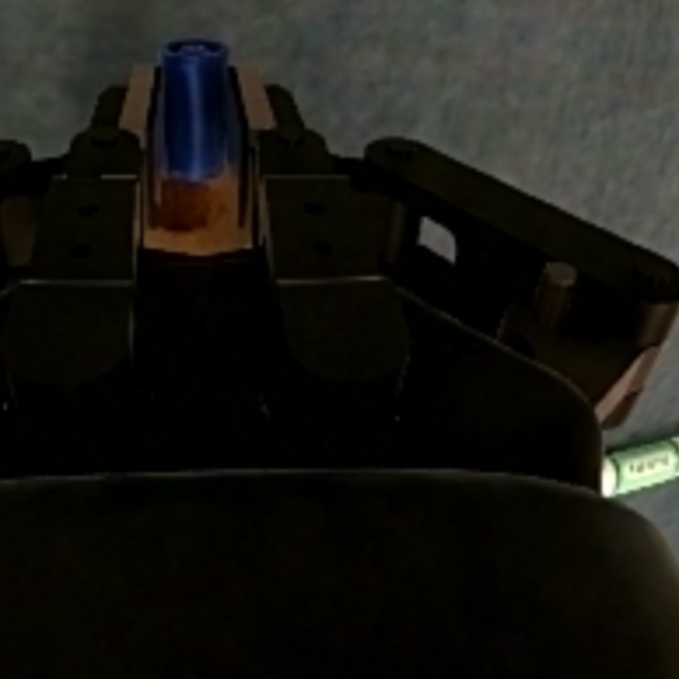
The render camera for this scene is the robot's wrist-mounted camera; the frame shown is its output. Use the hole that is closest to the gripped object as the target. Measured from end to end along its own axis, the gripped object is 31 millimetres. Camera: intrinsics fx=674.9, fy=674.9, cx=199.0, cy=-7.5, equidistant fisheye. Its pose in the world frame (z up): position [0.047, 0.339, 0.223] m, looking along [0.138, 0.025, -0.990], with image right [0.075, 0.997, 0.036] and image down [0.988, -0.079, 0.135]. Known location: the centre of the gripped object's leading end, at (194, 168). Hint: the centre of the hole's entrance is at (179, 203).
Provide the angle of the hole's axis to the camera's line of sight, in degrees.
47°

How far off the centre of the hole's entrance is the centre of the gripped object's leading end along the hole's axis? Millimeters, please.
15.1 mm

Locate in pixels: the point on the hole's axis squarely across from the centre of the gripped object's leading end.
(182, 160)

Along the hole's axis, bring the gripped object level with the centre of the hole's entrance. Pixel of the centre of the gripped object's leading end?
(191, 211)

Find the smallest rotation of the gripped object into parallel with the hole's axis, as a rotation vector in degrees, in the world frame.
[1, 14, -3]

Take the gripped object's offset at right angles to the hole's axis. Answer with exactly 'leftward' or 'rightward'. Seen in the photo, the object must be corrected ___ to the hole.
leftward

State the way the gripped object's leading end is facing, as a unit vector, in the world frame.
[1.00, -0.07, -0.06]

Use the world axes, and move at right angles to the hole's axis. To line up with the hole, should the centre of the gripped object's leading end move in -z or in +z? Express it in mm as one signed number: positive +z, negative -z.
-2.7

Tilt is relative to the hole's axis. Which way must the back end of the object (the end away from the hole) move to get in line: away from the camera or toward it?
Toward it

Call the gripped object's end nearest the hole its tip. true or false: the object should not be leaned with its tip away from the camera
false
